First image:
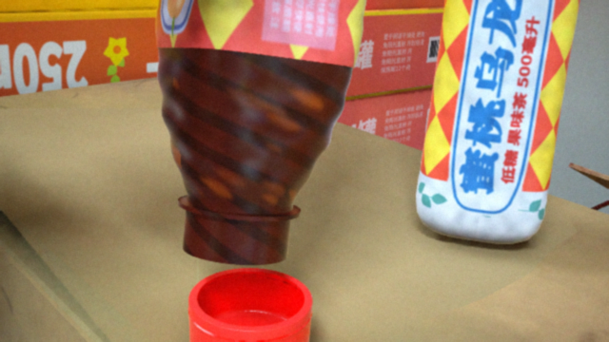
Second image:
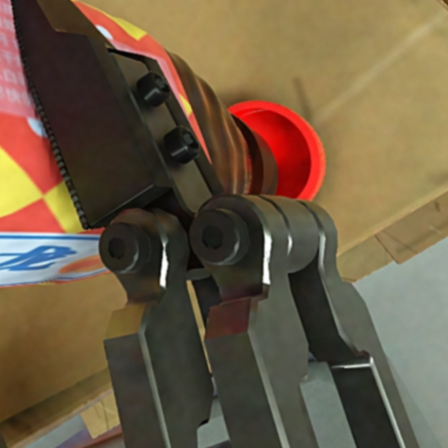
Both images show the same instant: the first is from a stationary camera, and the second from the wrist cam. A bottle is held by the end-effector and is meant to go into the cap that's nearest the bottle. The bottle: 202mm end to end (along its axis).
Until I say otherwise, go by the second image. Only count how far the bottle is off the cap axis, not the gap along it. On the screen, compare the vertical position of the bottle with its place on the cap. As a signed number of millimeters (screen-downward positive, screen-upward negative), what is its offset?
+5.1 mm
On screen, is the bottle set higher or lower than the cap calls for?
lower
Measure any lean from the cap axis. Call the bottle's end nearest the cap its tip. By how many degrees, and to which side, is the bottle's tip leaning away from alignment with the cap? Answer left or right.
12 degrees, right
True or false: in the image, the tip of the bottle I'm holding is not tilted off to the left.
True
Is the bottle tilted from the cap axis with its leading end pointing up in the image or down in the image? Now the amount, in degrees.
4 degrees down
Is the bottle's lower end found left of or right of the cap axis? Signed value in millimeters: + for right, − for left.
-6.2
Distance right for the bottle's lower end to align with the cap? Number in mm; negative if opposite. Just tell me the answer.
6.2
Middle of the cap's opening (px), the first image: [251, 297]
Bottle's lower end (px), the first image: [235, 251]
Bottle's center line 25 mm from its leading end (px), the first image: [242, 174]
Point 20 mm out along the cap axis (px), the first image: [253, 240]
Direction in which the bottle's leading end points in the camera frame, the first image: [-0.10, 0.99, 0.11]
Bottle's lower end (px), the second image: [226, 175]
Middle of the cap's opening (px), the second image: [256, 159]
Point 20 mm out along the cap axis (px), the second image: [240, 158]
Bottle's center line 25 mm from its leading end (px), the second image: [184, 168]
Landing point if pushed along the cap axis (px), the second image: [237, 175]
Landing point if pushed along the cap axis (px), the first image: [234, 287]
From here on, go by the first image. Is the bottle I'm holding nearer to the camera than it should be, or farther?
It's farther than it should be.
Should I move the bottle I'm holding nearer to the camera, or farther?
I should move it nearer.
